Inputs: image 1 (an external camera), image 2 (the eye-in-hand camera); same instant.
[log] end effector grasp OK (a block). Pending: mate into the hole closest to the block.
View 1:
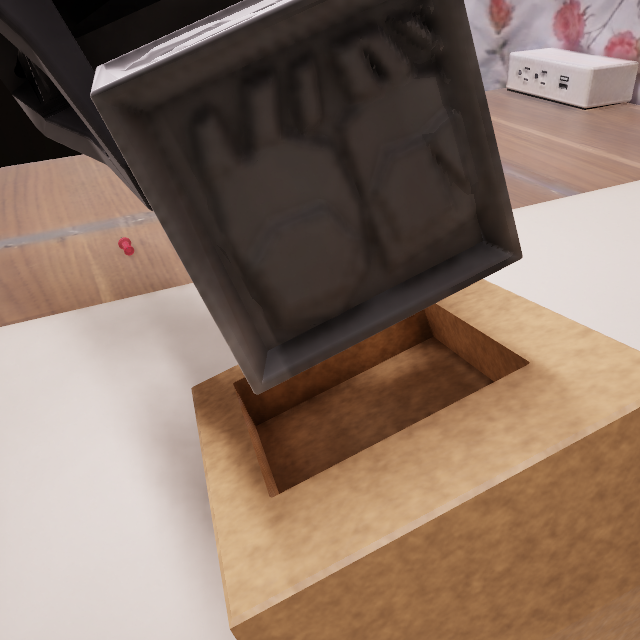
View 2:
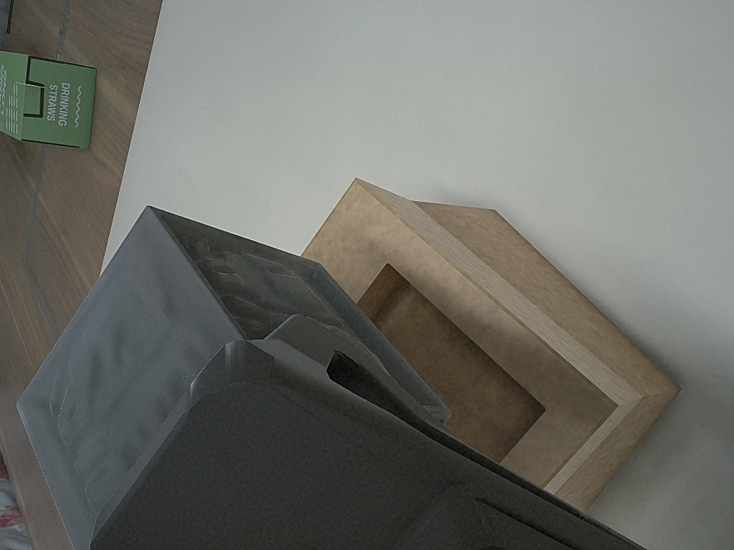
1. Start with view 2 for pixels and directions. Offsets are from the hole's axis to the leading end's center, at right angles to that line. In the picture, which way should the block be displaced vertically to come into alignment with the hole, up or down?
Down

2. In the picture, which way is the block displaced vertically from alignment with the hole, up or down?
Up

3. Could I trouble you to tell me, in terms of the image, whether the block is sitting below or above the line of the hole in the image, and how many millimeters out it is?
Above, 2.5 mm

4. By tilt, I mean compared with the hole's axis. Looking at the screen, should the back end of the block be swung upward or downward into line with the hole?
downward

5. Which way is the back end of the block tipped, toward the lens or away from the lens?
Away from the lens

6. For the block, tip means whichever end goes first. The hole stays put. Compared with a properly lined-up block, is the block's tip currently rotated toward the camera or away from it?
The tip is rotated 4° toward the camera.

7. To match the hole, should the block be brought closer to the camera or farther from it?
Closer

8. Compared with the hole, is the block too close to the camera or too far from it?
Too far

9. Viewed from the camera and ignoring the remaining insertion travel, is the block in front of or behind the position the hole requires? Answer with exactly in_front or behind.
behind
